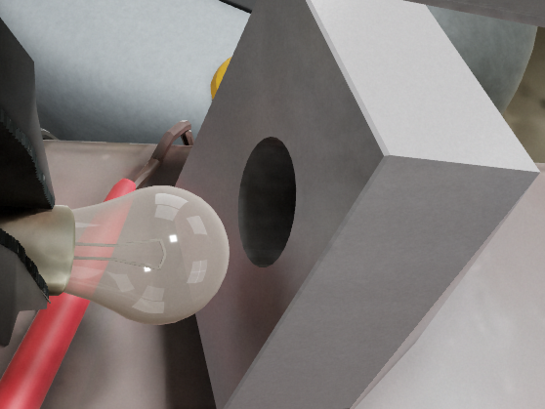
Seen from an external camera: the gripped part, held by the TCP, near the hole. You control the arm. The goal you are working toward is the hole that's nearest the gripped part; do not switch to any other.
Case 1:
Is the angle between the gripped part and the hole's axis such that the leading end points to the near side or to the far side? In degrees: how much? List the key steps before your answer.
If it were straight, the gripped part would be seen about 67° from end-on
It's seen about 67° from end-on
Its rear end leans 67 - 67 = 0°
Answer: 0 degrees

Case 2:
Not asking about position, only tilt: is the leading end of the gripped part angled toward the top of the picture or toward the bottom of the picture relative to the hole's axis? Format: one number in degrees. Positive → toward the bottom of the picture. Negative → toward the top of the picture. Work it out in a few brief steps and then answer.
Leading end at [223, 256]
30 mm back along its center line: [61, 250]
If it were straight, that would be at [61, 252]
The difference has a component of 2.0 px toward the top of the picture
At about 5.91 px/mm, that's 2.0 / 5.91 = 0.3 mm
Its rear end leans asin(0.3 / 30) = 1° that way, so its leading end points toward the bottom of the picture
Answer: 1
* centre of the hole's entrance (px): [264, 201]
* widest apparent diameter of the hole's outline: 131 px
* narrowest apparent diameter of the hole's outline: 57 px
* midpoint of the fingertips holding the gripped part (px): [36, 255]
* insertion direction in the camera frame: [0.85, 0.11, 0.51]
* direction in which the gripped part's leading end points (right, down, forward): [0.86, 0.12, 0.50]
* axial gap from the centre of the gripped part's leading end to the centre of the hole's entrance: 7.6 mm
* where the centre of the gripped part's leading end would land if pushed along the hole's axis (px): [259, 257]
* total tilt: 1 degree
